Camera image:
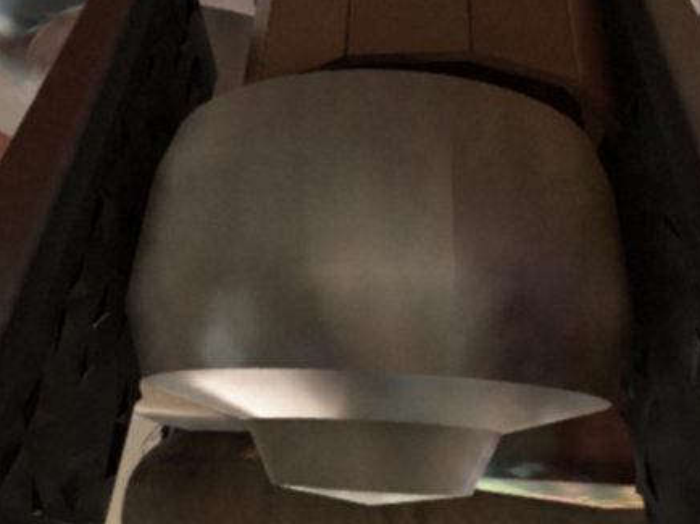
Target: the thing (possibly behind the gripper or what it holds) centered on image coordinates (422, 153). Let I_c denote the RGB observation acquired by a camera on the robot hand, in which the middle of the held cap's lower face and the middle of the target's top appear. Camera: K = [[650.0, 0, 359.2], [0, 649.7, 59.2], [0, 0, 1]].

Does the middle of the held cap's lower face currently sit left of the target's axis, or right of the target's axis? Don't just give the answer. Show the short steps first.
Leading end at (381, 174), target at (422, 153)
Gap along the axis ≈ 1.7 mm
Pushed straight on, it lands at (381, 158)
Its miss has a component of 40.6 px left
Scale that way ≈ 10.06 px/mm
Offset = 40.6 / 10.06 = 4.0 mm
Answer: left

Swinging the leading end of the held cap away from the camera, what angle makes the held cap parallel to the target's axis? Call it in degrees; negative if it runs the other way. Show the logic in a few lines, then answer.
If it were straight, the held cap would be seen about 67° from end-on
It's seen about 68° from end-on
Its rear end leans 68 - 67 = 1° away from the camera, so its leading end points toward the camera
Answer: 1

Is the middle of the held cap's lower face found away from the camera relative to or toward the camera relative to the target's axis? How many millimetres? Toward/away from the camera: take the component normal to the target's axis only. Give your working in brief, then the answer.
Leading end at (381, 174), target at (422, 153)
Gap along the axis ≈ 1.7 mm
Pushed straight on, it lands at (381, 158)
Its miss has a component of 6.5 px away from the camera
Scale that way ≈ 4.23 px/mm
Offset = 6.5 / 4.23 = 1.5 mm
Answer: away, 1.5 mm

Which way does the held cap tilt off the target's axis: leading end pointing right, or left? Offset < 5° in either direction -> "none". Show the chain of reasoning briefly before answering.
Leading end at (381, 174)
20 mm back along its center line: (373, 400)
If it were straight, that would be at (372, 400)
The difference has a component of 0.8 px right
At about 12.06 px/mm, that's 0.8 / 12.06 = 0.1 mm
Its rear end leans asin(0.1 / 20) = 0° that way
Answer: none
